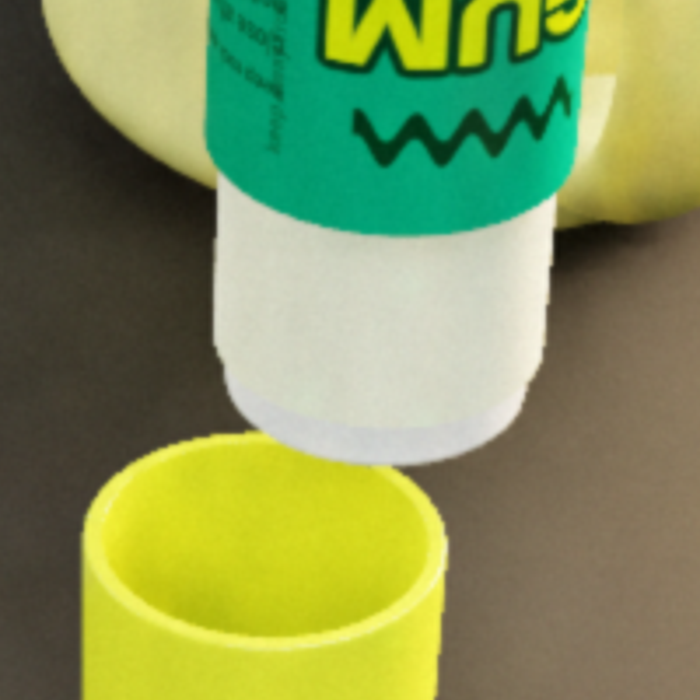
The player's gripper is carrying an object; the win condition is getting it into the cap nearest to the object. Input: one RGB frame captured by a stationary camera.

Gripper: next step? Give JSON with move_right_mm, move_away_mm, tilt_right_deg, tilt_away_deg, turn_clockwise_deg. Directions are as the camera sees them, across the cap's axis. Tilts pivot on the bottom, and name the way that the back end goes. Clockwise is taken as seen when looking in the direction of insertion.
{"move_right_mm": -8.5, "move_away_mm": -1.0, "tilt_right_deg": 0, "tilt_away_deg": -1, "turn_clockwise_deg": 0}
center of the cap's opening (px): [265, 536]
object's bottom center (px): [375, 385]
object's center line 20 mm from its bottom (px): [388, 177]
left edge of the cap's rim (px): [100, 528]
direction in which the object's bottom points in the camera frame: [-0.05, 0.80, 0.60]
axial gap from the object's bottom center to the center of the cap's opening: 15 mm
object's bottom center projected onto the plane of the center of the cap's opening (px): [366, 535]
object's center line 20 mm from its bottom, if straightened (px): [387, 179]
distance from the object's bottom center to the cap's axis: 9 mm
